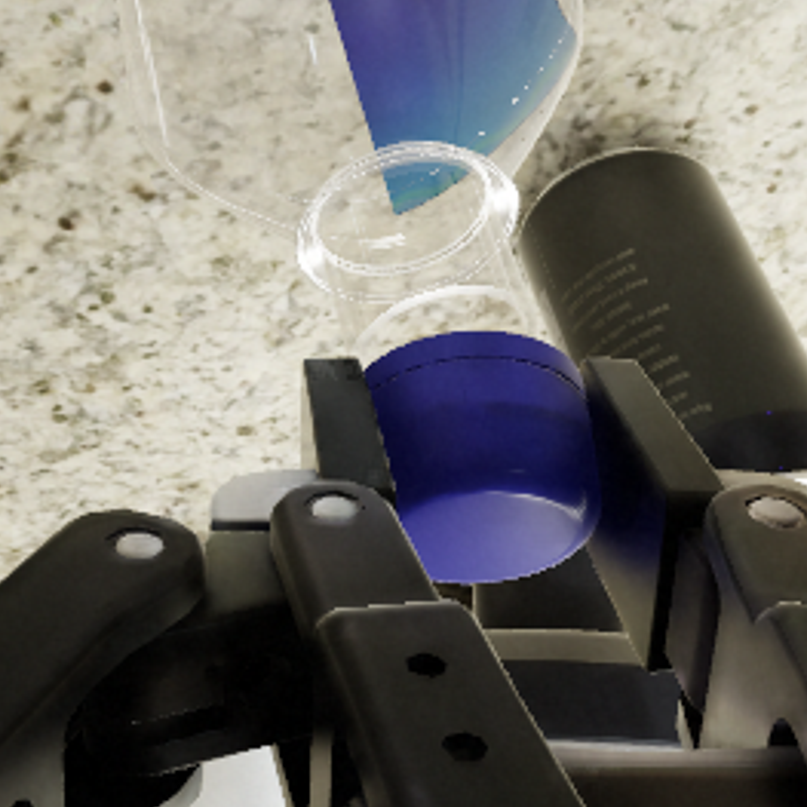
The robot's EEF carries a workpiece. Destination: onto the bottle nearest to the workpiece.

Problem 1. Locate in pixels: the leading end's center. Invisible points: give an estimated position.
(463, 398)

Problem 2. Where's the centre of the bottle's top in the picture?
(443, 347)

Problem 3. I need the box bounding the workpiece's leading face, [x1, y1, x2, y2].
[346, 328, 582, 460]

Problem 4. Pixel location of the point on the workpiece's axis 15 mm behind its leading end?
(476, 502)

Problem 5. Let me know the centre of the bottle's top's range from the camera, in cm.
17.6 cm

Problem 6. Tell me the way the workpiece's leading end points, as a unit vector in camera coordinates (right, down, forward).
[0.00, -0.78, 0.63]

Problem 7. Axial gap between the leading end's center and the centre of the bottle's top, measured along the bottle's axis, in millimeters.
8 mm

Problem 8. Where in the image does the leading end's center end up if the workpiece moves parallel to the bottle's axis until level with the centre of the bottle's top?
(446, 346)

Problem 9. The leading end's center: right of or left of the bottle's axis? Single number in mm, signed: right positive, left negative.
0
